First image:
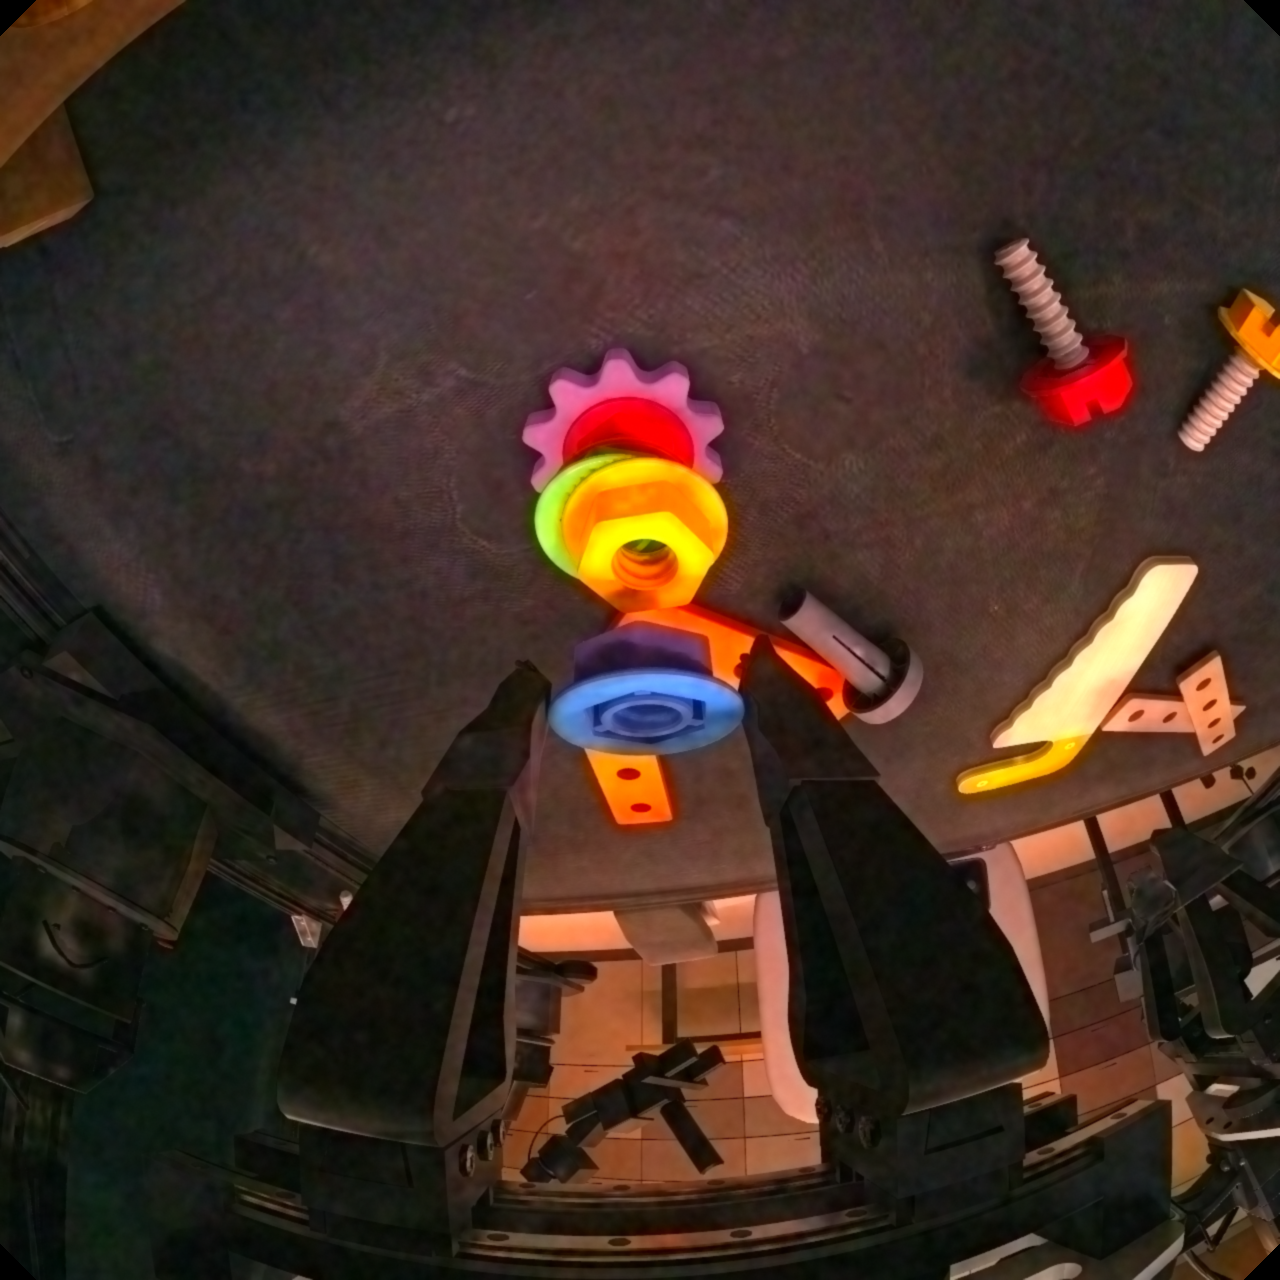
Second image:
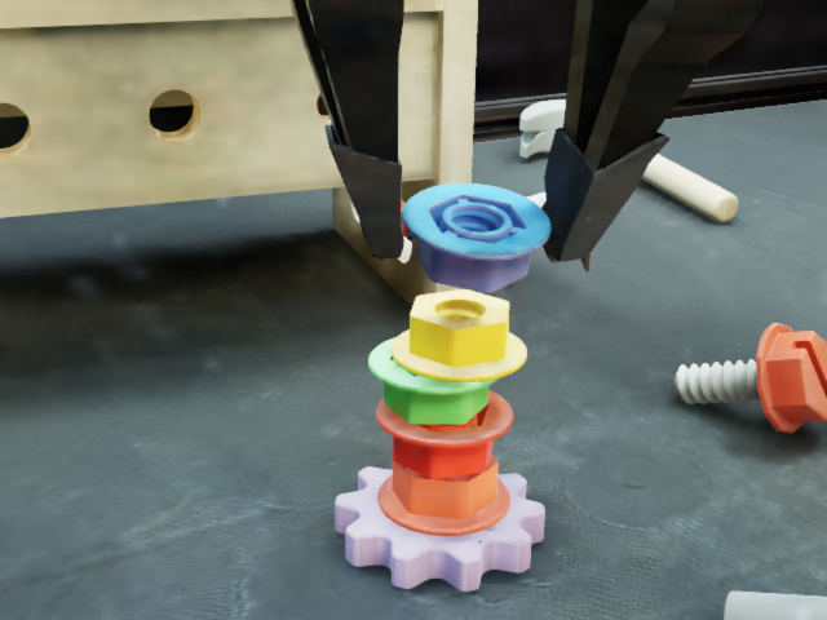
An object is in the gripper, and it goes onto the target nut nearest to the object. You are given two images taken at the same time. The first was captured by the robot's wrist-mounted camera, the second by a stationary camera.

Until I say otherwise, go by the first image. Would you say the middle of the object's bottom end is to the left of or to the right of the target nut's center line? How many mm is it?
0 mm

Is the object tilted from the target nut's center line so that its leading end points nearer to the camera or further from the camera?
nearer

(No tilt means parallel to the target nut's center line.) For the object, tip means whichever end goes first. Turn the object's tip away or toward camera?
away

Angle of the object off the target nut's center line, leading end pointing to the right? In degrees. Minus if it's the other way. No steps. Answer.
-2

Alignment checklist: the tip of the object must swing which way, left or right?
right

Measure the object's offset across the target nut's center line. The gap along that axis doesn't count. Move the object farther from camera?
No

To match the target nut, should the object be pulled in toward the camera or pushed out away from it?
Pulled in
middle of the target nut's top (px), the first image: [644, 565]
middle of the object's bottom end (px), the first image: [644, 659]
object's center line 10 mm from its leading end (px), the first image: [646, 708]
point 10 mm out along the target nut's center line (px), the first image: [644, 602]
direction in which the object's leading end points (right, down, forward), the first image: [-0.03, -0.85, 0.52]
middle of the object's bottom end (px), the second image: [471, 263]
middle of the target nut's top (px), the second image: [460, 308]
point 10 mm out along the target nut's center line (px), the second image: [461, 270]
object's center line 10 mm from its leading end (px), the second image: [475, 226]
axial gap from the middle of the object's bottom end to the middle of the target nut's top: 15 mm
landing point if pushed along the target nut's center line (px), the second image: [469, 322]
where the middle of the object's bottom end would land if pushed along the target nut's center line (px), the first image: [643, 602]
